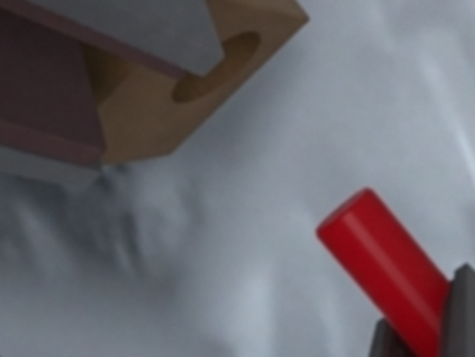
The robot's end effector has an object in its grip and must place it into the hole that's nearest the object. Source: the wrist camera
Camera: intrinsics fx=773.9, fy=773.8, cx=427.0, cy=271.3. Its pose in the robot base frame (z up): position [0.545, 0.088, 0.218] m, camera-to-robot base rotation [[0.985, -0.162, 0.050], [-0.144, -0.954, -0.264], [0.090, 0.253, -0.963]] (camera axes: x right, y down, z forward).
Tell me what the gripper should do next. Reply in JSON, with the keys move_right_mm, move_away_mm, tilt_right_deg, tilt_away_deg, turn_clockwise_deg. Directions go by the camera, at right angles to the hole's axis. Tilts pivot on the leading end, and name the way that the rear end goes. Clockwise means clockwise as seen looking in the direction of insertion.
{"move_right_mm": -1.7, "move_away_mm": -11.5, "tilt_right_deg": -1, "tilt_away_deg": -11, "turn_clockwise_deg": 0}
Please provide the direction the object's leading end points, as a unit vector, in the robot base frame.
[-0.50, 0.86, -0.02]
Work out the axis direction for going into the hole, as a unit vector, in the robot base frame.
[-0.49, 0.85, -0.21]
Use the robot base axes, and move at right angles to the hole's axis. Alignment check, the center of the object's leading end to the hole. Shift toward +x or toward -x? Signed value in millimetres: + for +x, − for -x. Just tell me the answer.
-1
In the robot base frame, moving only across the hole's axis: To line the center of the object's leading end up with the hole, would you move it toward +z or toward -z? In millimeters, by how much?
+z, 11 mm
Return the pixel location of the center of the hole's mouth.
[217, 68]
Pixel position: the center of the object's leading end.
[341, 208]
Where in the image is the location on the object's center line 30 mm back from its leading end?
[433, 318]
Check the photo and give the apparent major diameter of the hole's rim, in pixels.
109 px
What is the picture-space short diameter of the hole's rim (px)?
36 px
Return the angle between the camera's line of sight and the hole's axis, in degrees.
72°
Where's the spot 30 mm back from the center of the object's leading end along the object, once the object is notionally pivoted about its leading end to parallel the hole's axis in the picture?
[434, 325]
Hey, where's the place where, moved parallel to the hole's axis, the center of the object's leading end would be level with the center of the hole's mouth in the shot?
[235, 77]
